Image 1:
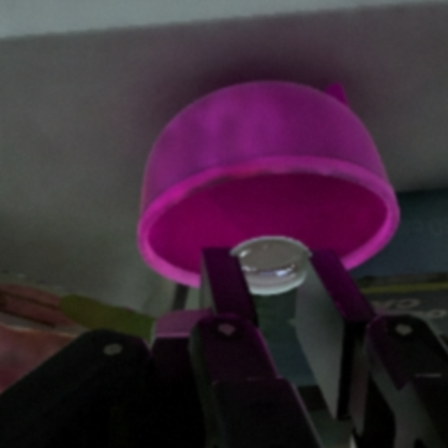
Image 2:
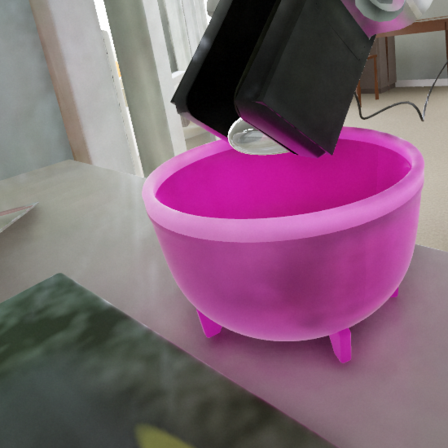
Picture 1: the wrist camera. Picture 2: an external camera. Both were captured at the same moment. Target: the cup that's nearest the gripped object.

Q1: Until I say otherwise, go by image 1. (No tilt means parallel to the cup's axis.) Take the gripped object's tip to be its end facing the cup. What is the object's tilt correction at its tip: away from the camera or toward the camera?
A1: The tip needs 3° toward the camera.
